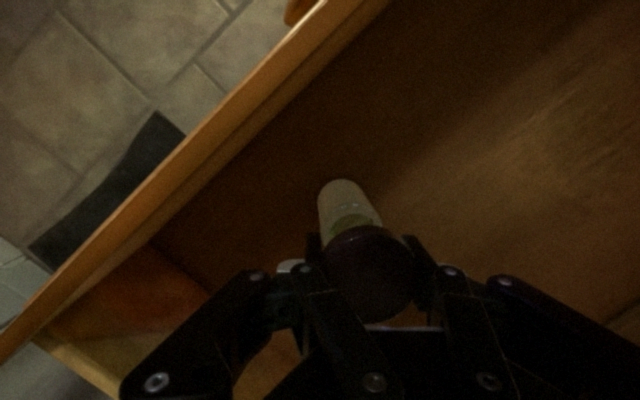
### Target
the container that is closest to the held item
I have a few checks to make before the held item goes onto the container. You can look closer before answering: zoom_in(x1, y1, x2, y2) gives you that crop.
zoom_in(270, 120, 490, 340)
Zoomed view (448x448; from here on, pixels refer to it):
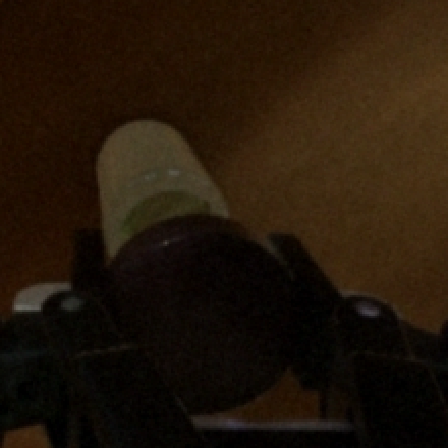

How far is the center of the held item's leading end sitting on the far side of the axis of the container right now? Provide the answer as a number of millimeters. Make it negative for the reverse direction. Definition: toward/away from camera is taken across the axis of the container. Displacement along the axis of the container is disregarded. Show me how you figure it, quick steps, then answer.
Leading end at [193, 303], container at [172, 243]
Gap along the axis ≈ 51.3 mm
Pushed straight on, it lands at [165, 223]
Its miss has a component of 20.9 px to the near side
Scale that way ≈ 3.01 px/mm
Offset = 20.9 / 3.01 = 6.9 mm
Final answer: -6.9

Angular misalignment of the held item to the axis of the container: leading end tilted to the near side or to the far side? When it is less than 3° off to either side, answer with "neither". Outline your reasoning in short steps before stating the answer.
If it were straight, the held item would be seen about 29° from end-on
It's seen about 29° from end-on
Its tail end leans 29 - 29 = 0°
Final answer: neither

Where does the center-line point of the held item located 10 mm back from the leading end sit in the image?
[201, 324]

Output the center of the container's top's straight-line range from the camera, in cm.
20.4 cm

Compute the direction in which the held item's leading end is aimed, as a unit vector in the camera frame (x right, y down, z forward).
[-0.03, -0.26, 0.96]

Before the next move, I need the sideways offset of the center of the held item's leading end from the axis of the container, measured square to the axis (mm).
6.9

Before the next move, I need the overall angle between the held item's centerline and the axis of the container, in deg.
0
